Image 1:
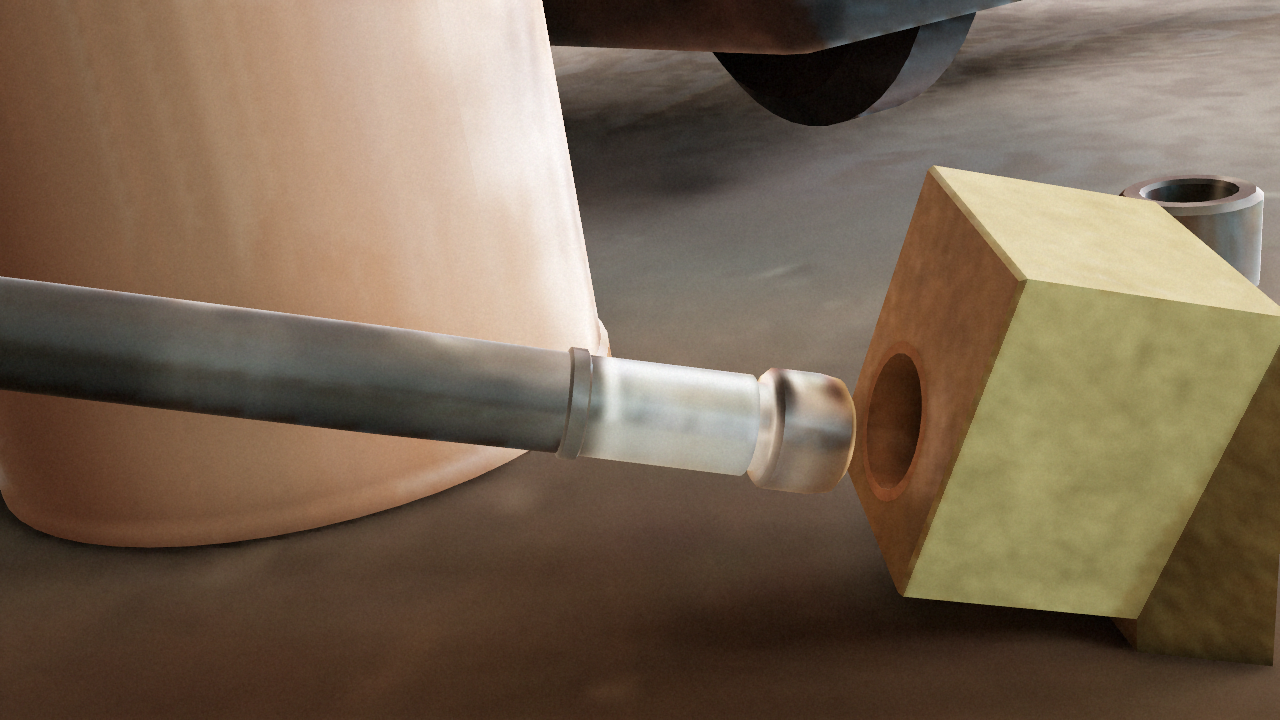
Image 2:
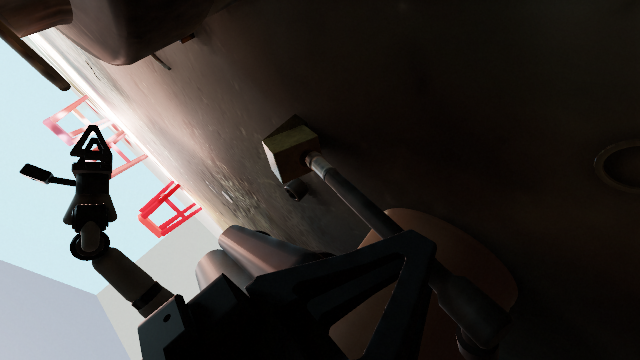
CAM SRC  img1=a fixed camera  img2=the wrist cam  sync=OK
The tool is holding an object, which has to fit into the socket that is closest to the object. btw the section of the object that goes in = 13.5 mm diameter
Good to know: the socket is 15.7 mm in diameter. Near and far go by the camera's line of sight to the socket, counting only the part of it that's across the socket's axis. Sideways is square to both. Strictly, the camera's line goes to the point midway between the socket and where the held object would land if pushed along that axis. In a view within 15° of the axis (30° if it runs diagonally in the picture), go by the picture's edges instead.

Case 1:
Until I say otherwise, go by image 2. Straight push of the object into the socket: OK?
Not yet. Move the object 2 mm toward the bottom of the picture and 2 mm further from the camera. Then push it straight in.
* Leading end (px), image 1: (839,436)
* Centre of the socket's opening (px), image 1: (892,420)
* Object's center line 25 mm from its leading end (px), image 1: (622,409)
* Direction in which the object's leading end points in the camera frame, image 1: [0.98, 0.13, 0.18]
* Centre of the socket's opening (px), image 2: (308,158)
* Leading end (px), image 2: (312,158)
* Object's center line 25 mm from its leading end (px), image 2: (327,172)
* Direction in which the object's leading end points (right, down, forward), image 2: [-0.45, -0.46, 0.77]
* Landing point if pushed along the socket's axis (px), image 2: (308,155)
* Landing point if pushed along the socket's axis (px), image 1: (895,443)
